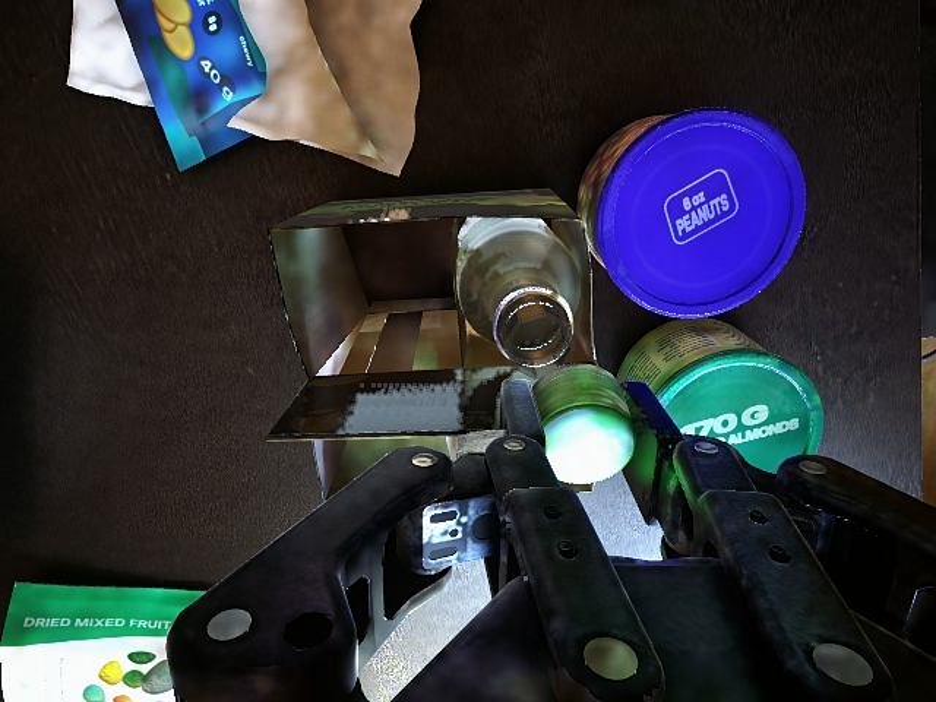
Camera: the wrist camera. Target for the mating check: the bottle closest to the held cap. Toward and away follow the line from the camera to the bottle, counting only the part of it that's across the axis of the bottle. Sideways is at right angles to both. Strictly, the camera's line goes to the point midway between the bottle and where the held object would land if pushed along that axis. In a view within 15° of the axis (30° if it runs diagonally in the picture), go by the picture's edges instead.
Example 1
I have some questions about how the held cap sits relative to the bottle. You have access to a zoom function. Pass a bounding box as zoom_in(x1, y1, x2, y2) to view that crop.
zoom_in(460, 270, 690, 500)
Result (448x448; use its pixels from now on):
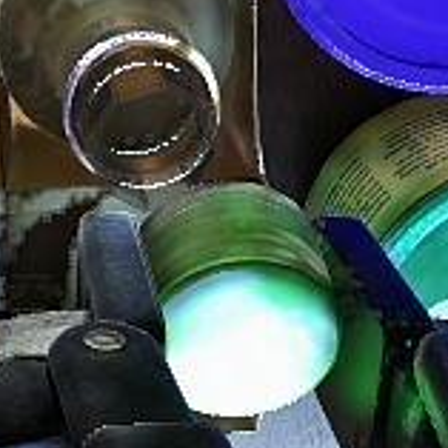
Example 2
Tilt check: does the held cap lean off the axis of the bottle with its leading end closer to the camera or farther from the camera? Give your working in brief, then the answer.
If it were straight, the held cap would be seen about 27° from end-on
It's seen about 38° from end-on
Its rear end leans 38 - 27 = 11° farther from the camera, so its leading end points closer to the camera
Final answer: Closer
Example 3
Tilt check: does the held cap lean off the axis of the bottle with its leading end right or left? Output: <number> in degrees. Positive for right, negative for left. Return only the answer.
6
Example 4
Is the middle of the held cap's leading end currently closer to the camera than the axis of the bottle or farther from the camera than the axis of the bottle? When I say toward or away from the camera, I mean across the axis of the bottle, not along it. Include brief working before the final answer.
Leading end at (222, 258), bottle at (155, 148)
Gap along the axis ≈ 16.4 mm
Pushed straight on, it lands at (202, 212)
Its miss has a component of 77.1 px farther from the camera
Scale that way ≈ 6.26 px/mm
Offset = 77.1 / 6.26 = 12.3 mm
Final answer: Farther
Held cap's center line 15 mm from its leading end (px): (238, 329)
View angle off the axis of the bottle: 21 degrees
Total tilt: 12 degrees
